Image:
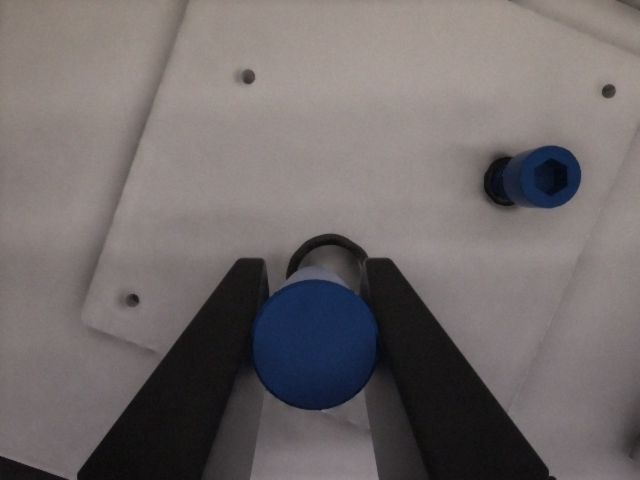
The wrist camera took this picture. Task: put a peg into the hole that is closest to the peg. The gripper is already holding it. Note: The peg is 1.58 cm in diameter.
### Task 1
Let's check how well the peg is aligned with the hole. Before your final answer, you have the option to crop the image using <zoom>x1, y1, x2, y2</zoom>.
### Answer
<zoom>160, 190, 450, 480</zoom>
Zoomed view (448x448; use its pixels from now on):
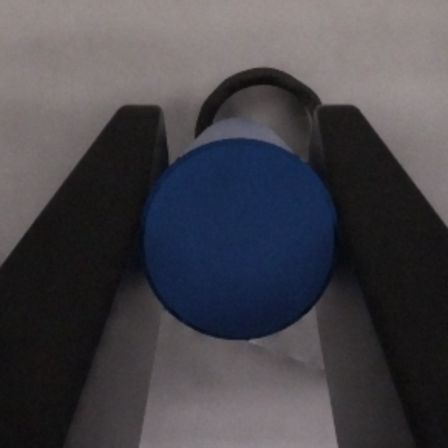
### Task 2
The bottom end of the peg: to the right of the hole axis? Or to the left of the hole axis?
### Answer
Left
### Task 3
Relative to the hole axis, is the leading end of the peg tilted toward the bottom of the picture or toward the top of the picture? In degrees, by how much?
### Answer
Down, 7 deg
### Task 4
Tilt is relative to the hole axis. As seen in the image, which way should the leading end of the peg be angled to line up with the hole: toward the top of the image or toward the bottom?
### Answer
top
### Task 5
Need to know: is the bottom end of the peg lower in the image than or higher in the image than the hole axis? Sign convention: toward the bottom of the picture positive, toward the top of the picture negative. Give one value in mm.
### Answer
4.2
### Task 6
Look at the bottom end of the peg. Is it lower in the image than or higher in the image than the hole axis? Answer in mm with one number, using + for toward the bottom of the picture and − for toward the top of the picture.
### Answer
4.2
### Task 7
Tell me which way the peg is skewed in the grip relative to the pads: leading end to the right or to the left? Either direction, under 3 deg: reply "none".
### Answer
none
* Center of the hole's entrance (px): [263, 137]
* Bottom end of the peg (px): [238, 168]
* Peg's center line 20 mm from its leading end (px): [238, 186]
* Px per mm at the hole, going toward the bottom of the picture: 6.1
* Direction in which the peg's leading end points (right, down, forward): [-0.02, 0.03, 1.00]
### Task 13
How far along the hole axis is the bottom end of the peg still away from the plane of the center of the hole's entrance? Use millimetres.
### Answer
Hard to tell from nearly end-on: probably 2 to 14 mm. A look from the side would help.
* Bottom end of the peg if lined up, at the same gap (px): [264, 142]
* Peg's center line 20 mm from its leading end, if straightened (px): [238, 206]
